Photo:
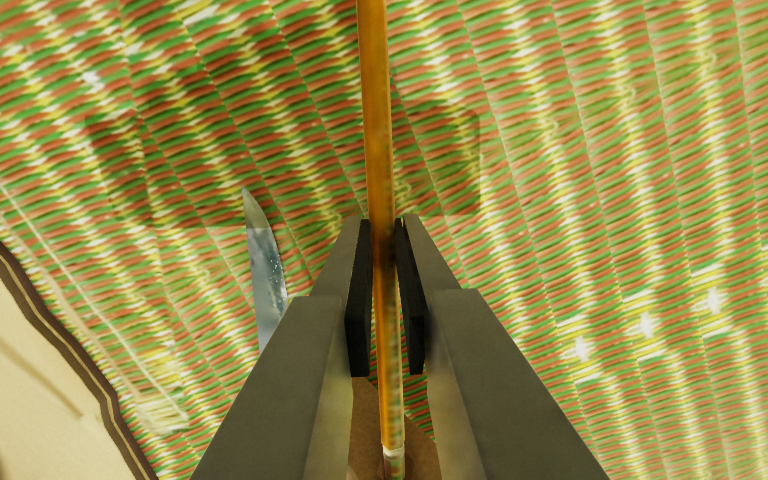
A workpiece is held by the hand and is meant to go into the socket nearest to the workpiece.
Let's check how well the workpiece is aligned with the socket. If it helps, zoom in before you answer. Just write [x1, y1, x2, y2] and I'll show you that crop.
[350, 380, 450, 480]
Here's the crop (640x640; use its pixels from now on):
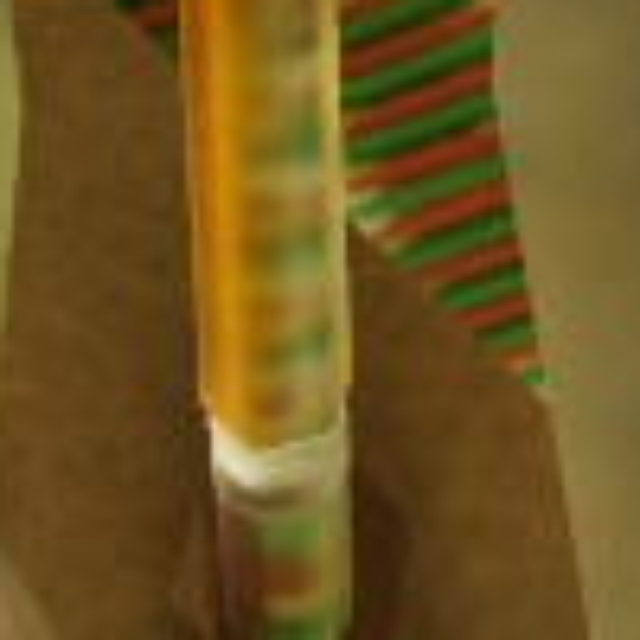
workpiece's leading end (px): (288, 615)
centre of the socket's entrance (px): (293, 559)
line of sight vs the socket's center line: 38 degrees
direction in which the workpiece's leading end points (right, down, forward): [0.05, 0.99, 0.16]
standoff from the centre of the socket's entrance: 1.8 mm
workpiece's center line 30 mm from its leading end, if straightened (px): (266, 134)

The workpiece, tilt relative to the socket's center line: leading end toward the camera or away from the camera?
toward

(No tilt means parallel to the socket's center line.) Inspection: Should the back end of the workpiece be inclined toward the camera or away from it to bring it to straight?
The back end should be inclined 3° toward the camera.

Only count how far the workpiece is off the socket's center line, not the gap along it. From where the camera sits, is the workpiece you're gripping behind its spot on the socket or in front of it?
In front

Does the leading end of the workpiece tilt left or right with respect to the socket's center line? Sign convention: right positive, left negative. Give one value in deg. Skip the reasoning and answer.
0

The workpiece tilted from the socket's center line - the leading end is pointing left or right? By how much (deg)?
0 degrees

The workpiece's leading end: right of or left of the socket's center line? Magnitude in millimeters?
left, 0.4 mm
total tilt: 3 degrees
